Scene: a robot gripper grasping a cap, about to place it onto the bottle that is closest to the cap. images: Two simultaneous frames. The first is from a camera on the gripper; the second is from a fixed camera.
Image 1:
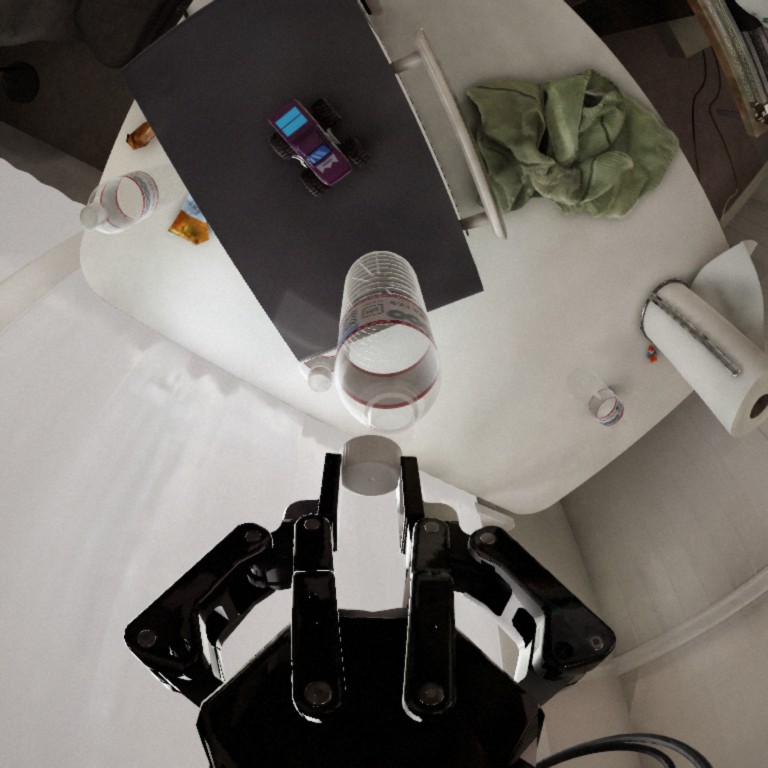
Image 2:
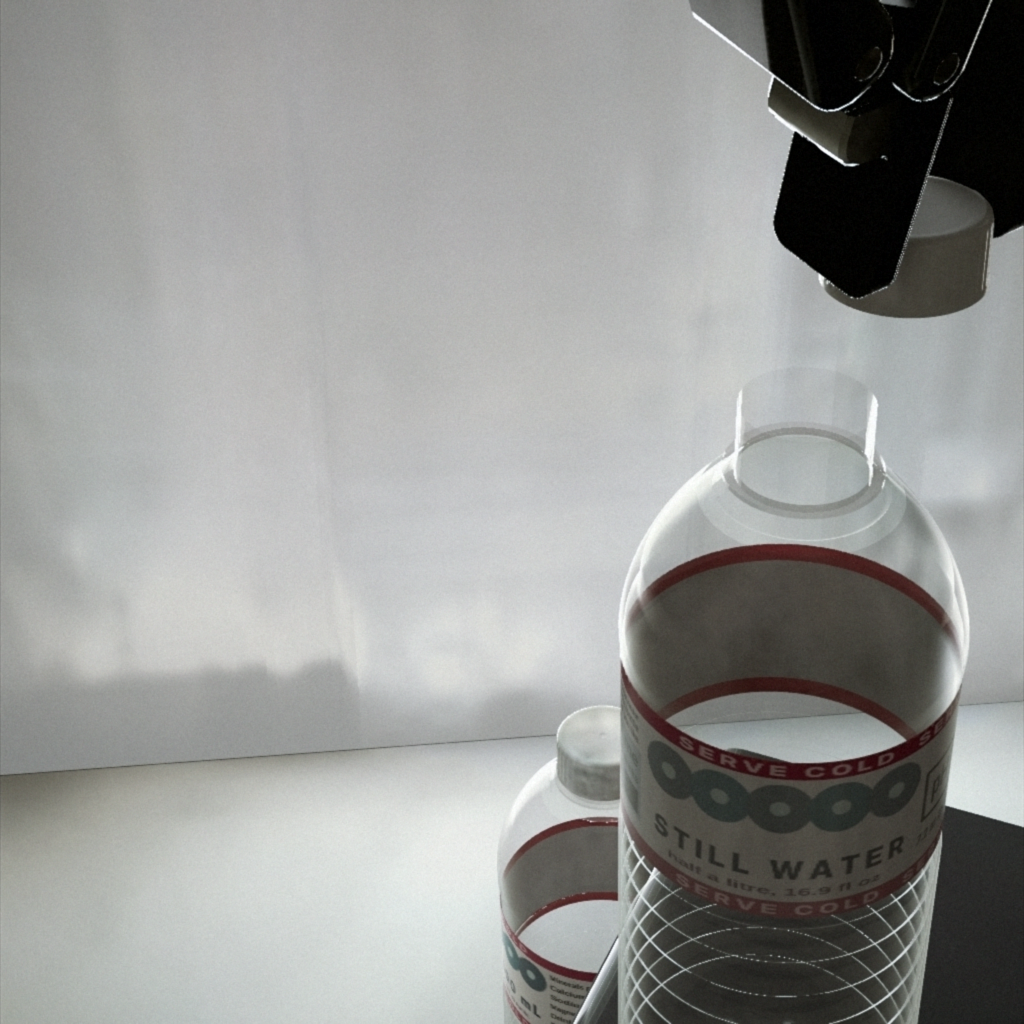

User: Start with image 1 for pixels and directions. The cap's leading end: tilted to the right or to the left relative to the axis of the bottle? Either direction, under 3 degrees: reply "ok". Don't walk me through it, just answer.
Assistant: ok

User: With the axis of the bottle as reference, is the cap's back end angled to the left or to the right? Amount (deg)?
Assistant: 1 degree left

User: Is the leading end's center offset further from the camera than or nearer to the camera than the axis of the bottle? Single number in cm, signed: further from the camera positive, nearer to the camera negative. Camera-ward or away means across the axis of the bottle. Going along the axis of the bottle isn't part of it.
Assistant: -0.95

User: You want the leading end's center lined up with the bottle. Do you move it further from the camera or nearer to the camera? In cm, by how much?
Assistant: 0.95 cm further

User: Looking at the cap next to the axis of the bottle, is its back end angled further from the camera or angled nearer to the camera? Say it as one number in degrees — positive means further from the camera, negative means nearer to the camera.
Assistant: 2

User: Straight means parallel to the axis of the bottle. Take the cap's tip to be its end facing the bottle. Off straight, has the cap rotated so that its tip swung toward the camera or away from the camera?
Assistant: Toward the camera

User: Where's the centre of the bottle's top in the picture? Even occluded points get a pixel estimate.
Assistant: [391, 415]

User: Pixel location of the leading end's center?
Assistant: [370, 456]

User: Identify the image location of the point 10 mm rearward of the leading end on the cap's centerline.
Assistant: [370, 474]

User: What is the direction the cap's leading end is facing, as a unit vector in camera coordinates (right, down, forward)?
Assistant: [-0.02, -0.64, 0.77]

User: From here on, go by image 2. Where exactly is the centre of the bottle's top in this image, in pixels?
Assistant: [803, 464]

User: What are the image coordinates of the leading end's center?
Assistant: [903, 278]

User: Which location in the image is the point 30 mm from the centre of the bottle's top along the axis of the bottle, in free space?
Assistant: [814, 316]

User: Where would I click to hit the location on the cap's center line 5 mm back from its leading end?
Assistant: [906, 250]

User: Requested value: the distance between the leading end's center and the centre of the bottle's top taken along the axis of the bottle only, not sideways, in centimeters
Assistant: 3.67

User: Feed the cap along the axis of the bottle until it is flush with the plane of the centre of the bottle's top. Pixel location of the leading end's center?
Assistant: [884, 461]

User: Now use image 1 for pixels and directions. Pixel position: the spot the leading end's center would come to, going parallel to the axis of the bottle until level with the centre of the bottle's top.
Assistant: [369, 402]
